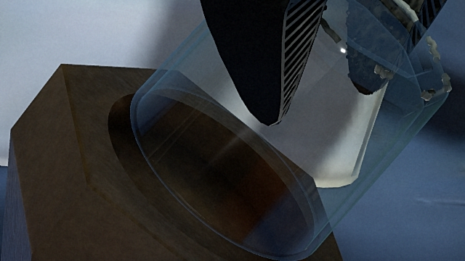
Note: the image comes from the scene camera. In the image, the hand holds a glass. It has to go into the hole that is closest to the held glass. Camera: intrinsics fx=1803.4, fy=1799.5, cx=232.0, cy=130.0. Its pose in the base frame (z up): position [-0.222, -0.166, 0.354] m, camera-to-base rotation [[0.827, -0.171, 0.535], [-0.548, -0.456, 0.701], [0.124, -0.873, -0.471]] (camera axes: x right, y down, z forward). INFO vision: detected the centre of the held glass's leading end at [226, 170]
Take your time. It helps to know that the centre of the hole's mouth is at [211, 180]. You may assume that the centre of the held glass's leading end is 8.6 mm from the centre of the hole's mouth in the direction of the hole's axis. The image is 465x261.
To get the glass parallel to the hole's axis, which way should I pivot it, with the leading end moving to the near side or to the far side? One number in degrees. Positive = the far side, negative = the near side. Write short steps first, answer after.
Leading end at [226, 170]
50 mm back along its center line: [327, 59]
If it were straight, that would be at [324, 55]
The difference has a component of 0.8 px to the near side
At about 1.19 px/mm, that's 0.8 / 1.19 = 0.7 mm
Its tail end leans asin(0.7 / 50) = 1° that way, so its leading end points to the far side
So: -1
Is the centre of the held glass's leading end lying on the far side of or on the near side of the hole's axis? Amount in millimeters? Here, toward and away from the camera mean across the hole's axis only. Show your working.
Leading end at [226, 170], hole at [211, 180]
Gap along the axis ≈ 8.6 mm
Pushed straight in, it lands at [210, 189]
Its miss has a component of 7.1 px to the near side
Scale that way ≈ 1.41 px/mm
Offset = 7.1 / 1.41 = 5.0 mm
So: Near side, 5.0 mm
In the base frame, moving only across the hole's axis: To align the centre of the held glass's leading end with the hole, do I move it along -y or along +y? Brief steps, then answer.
Move right ≈ -1.6 mm, along [0.52, -0.72, -0.46]
Move to the far side ≈ 5.0 mm, along [0.77, 0.63, -0.12]
y: -1.6 × -0.72 + 5.0 × 0.63 = 4.3 mm
So: +y
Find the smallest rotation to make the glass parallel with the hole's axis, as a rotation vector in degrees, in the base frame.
[-2, -1, 1]
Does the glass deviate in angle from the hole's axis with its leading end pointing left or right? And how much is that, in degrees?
Left, 2°
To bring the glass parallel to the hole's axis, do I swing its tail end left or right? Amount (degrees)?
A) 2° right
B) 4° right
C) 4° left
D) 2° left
D
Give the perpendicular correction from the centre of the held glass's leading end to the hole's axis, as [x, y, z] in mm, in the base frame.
[3.0, 4.3, 0.1]
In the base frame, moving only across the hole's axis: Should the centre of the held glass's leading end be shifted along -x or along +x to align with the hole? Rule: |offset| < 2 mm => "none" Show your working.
Move right ≈ -1.6 mm, along [0.52, -0.72, -0.46]
Move to the far side ≈ 5.0 mm, along [0.77, 0.63, -0.12]
x: -1.6 × 0.52 + 5.0 × 0.77 = 3.0 mm
So: +x
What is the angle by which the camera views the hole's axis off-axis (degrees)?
64°
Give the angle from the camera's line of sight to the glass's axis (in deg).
64°
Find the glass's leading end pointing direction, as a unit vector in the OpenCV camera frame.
[-0.60, 0.67, 0.43]
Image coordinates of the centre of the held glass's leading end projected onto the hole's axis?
[227, 161]
